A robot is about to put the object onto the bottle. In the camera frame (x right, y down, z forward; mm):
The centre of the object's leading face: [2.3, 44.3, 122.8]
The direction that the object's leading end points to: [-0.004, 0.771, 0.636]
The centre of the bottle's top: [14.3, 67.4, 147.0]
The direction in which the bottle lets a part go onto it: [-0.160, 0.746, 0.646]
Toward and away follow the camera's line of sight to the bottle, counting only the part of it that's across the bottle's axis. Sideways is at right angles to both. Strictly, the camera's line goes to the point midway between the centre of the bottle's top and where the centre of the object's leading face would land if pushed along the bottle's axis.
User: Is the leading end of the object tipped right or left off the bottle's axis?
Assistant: Right

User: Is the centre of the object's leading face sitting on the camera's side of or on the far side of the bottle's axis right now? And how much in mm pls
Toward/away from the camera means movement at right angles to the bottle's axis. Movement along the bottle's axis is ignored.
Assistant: 9.8 mm to the camera's side

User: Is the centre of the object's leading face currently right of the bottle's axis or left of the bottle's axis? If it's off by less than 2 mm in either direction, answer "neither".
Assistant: Left
